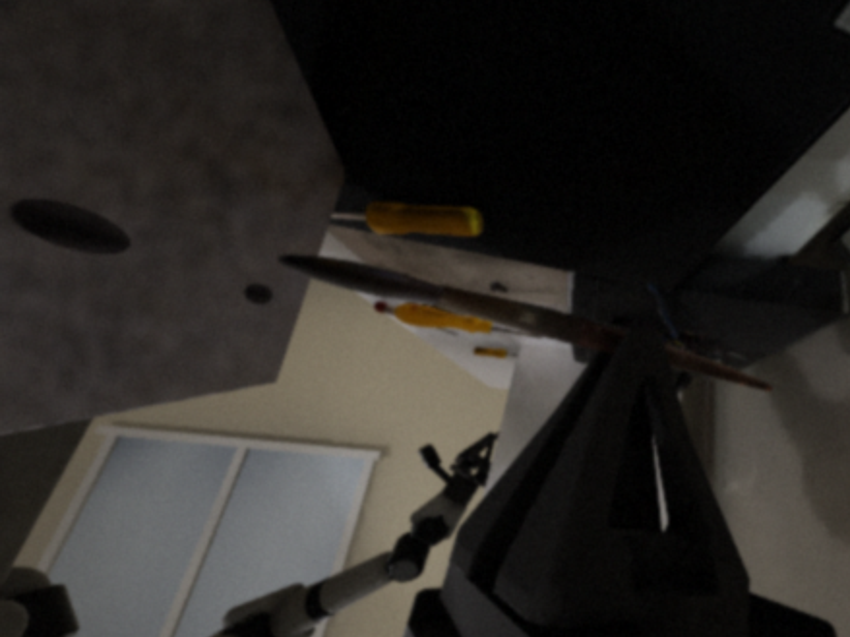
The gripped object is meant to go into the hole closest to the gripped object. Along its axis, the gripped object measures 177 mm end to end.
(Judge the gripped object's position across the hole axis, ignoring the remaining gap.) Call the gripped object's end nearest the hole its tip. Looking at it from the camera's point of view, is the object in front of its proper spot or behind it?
behind
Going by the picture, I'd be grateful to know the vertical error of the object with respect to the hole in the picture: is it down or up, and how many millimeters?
Up, 3.5 mm
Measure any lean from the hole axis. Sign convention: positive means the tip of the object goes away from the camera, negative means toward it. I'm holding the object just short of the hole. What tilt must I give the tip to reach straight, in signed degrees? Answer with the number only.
9
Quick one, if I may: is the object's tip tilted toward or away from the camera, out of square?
Toward
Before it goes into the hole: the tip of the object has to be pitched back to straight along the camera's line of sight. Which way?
Away from the lens
